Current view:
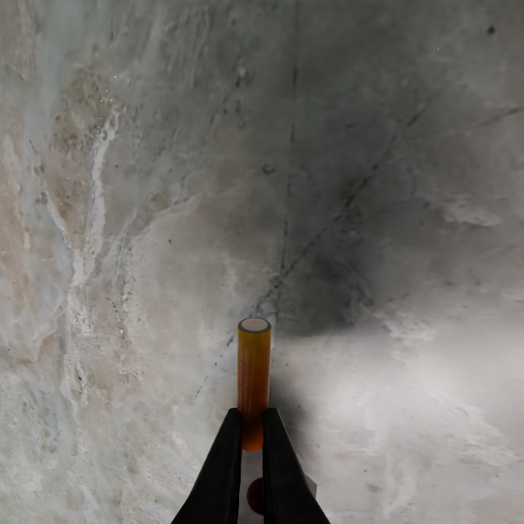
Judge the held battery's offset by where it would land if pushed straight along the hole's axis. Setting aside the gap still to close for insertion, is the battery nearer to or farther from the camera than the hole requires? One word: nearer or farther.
farther
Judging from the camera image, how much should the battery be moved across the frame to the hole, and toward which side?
5.3 mm toward the right
